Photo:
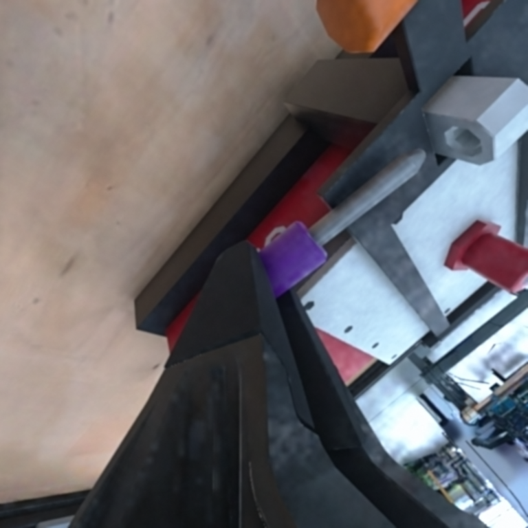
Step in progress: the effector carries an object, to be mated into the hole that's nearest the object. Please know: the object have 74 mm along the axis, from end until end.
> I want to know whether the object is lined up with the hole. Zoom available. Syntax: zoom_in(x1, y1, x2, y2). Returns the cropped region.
zoom_in(280, 60, 520, 300)
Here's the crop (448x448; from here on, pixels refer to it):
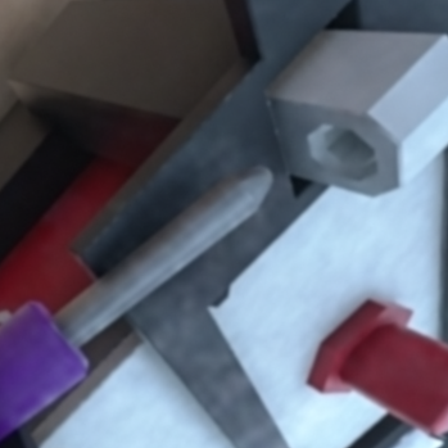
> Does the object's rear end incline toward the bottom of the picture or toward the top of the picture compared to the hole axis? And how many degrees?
8 degrees up
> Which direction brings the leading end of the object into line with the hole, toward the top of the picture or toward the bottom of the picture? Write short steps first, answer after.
Leading end at (266, 173), hole at (342, 153)
Gap along the axis ≈ 10.9 mm
Pushed straight in, it lands at (333, 106)
Its miss has a component of 40.4 px toward the top of the picture
Scale that way ≈ 7.55 px/mm
Offset = 40.4 / 7.55 = 5.4 mm
Answer: down
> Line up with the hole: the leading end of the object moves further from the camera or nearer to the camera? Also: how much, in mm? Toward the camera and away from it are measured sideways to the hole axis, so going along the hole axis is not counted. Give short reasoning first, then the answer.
Leading end at (266, 173), hole at (342, 153)
Gap along the axis ≈ 10.9 mm
Pushed straight in, it lands at (333, 106)
Its miss has a component of 32.7 px nearer to the camera
Scale that way ≈ 5.0 px/mm
Offset = 32.7 / 5.0 = 6.5 mm
Answer: 6.5 mm further
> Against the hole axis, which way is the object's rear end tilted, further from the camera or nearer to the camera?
further
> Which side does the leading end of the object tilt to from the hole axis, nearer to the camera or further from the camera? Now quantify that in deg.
5 degrees nearer
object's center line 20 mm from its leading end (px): (141, 272)
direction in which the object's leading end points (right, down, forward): [0.75, -0.60, -0.29]
